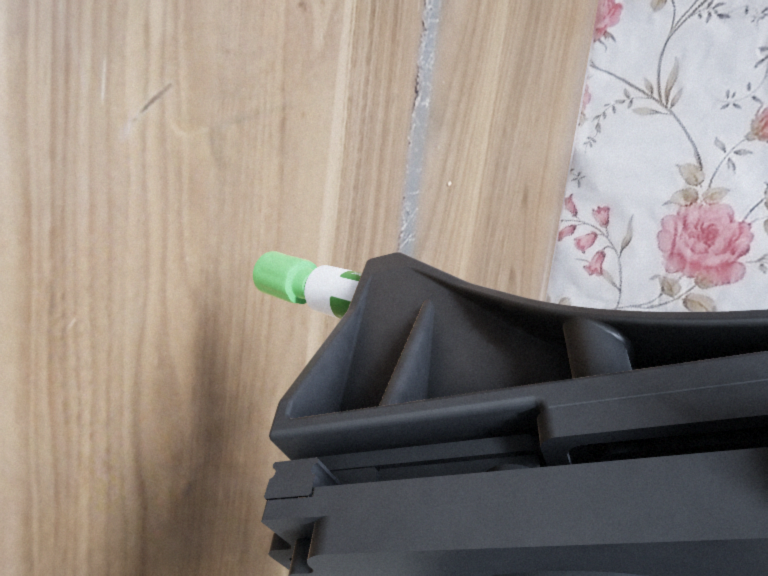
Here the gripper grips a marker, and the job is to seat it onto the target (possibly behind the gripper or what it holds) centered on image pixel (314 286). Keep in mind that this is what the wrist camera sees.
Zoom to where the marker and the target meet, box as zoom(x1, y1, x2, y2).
zoom(270, 250, 370, 350)
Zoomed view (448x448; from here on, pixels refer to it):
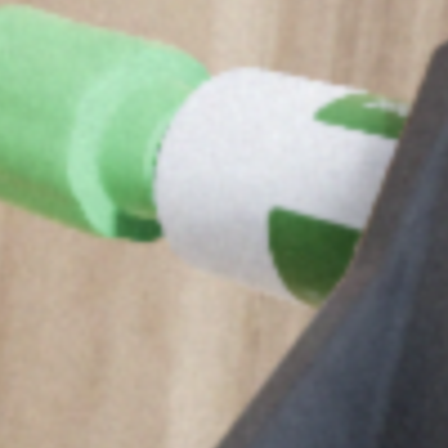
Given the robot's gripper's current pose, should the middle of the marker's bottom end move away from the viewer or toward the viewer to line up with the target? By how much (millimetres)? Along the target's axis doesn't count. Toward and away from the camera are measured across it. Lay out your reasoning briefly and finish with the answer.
Leading end at (234, 171), target at (200, 161)
Gap along the axis ≈ 0.6 mm
Pushed straight on, it lands at (229, 170)
Its miss has a component of 29.8 px away from the viewer
Scale that way ≈ 9.4 px/mm
Offset = 29.8 / 9.4 = 3.2 mm
Answer: 3.2 mm toward
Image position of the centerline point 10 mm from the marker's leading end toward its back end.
(317, 194)
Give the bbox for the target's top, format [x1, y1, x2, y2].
[146, 96, 252, 226]
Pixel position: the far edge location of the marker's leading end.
(307, 194)
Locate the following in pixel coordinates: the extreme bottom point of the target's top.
(180, 225)
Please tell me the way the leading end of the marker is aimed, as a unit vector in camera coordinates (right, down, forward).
[-0.73, -0.17, 0.66]
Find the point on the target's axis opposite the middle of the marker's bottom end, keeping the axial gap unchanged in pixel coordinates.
(205, 163)
